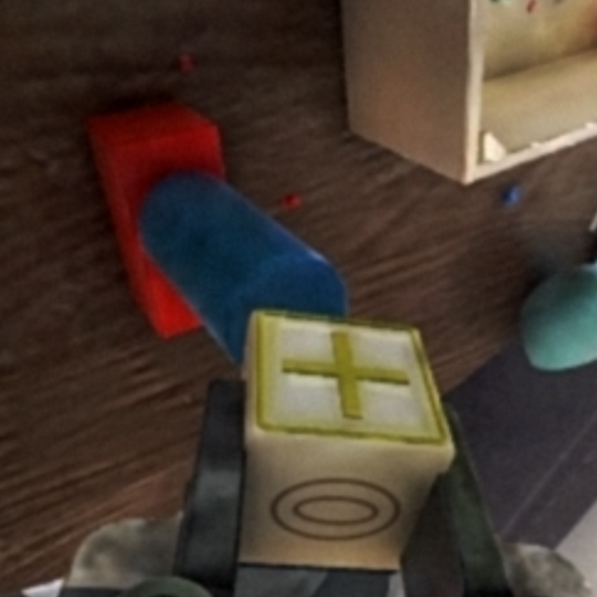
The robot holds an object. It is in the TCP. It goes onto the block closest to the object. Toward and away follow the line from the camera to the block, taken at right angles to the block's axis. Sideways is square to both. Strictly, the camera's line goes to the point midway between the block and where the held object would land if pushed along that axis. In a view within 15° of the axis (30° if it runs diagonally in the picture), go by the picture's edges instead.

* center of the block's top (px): (291, 322)
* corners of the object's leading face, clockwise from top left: (251, 300), (420, 324), (377, 448), (233, 433)
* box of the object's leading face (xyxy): [233, 300, 420, 448]
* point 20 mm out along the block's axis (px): (340, 369)
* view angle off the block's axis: 40 deg
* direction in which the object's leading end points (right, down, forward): [-0.07, -0.65, 0.76]
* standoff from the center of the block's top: 21 mm
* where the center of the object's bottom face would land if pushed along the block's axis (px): (269, 329)
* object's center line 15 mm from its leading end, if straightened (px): (365, 428)

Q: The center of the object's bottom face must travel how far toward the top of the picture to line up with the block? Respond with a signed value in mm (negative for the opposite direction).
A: +4

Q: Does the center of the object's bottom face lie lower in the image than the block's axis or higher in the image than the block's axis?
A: lower

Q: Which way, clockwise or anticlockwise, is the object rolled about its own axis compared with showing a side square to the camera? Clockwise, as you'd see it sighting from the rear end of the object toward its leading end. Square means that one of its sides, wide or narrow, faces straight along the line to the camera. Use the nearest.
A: clockwise

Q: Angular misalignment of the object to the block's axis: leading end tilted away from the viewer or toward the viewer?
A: away

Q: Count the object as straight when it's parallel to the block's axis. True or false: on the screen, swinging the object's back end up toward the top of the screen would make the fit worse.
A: False

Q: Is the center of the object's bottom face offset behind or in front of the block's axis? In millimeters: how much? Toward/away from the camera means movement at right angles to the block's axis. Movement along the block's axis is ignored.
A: 3 mm in front

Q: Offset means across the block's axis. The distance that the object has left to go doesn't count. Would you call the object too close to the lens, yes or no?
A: Yes
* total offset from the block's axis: 5 mm
